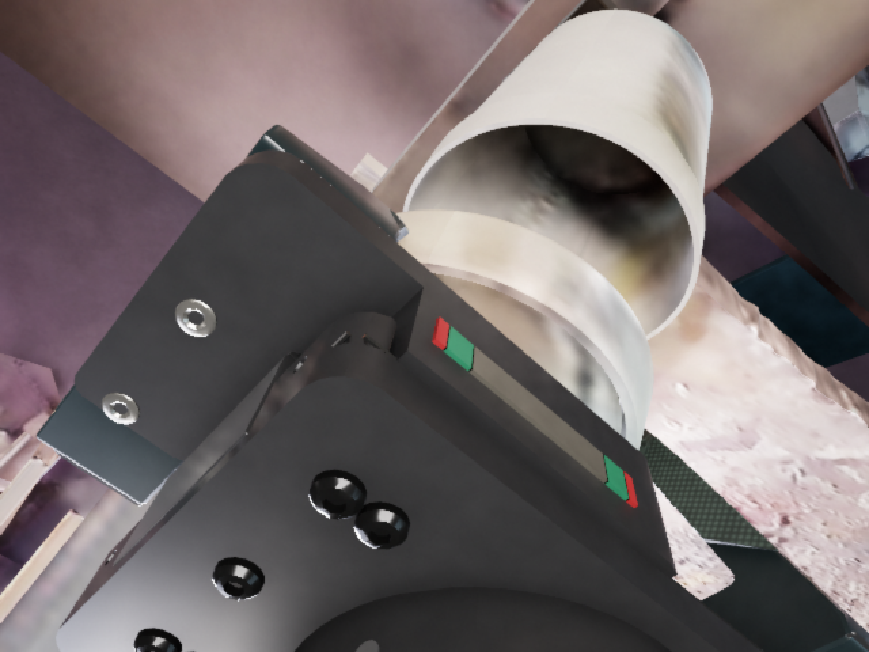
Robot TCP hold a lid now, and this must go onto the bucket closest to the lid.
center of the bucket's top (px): x=537, y=255
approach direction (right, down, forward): [0.34, -0.68, 0.65]
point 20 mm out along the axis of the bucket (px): x=521, y=297
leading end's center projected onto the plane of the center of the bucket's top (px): x=506, y=261
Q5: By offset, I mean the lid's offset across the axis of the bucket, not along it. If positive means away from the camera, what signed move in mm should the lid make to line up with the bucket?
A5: -7 mm
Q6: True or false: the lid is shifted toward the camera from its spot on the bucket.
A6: False
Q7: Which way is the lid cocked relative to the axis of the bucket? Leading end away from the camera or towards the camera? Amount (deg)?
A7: towards, 1°
